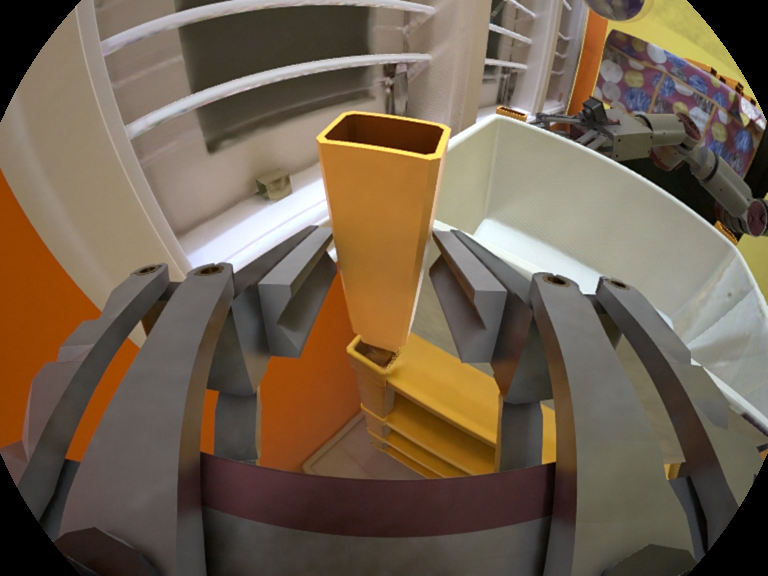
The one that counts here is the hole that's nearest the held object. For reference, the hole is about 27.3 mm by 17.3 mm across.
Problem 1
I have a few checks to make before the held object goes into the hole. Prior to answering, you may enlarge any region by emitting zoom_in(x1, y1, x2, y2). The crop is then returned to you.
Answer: zoom_in(290, 200, 500, 410)
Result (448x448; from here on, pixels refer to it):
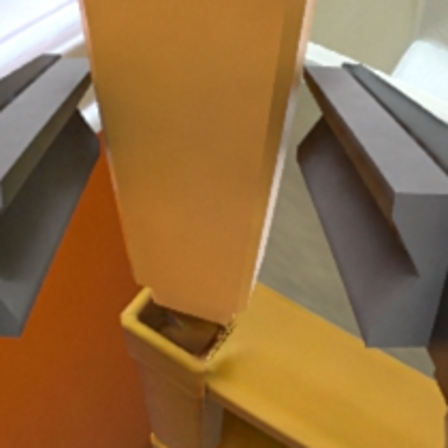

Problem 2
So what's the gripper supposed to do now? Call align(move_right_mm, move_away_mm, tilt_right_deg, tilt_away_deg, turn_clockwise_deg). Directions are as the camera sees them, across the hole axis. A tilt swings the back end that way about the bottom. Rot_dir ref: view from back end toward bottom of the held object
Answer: align(-6.8, 4.4, 0, 7, 17)
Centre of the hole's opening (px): (178, 320)
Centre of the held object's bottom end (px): (197, 291)
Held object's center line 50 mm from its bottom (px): (199, 211)
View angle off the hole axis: 27°
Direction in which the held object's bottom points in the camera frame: [-0.01, 0.53, 0.85]
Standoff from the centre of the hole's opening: 28.3 mm
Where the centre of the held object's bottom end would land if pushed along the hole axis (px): (197, 331)
